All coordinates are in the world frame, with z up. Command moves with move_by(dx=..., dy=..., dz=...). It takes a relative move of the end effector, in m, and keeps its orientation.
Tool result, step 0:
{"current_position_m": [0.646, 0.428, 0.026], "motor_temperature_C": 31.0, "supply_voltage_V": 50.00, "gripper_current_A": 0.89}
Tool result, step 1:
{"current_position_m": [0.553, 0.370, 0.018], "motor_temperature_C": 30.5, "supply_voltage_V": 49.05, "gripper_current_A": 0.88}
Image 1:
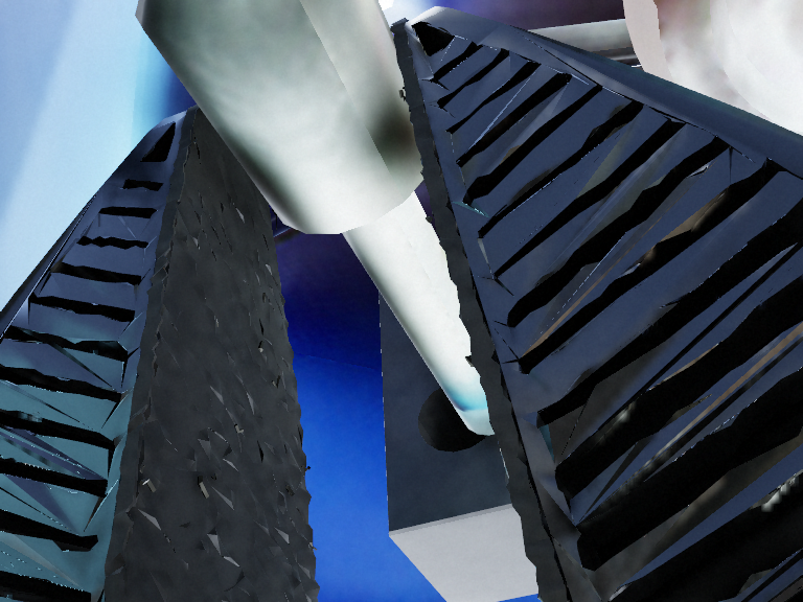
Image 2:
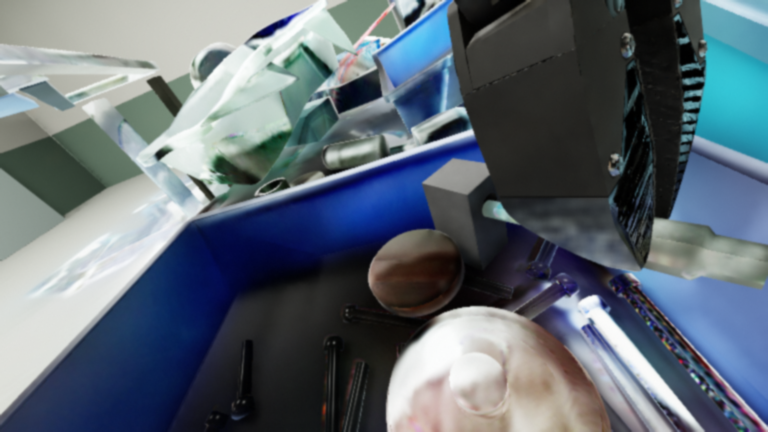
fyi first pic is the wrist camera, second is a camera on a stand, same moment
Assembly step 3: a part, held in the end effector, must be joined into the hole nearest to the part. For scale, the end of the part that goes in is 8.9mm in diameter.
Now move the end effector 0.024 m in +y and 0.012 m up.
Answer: move_by(dx=0.000, dy=0.024, dz=0.012)
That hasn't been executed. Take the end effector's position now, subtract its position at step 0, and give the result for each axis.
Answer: [-0.093, -0.058, -0.008]
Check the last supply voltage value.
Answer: 49.05 V
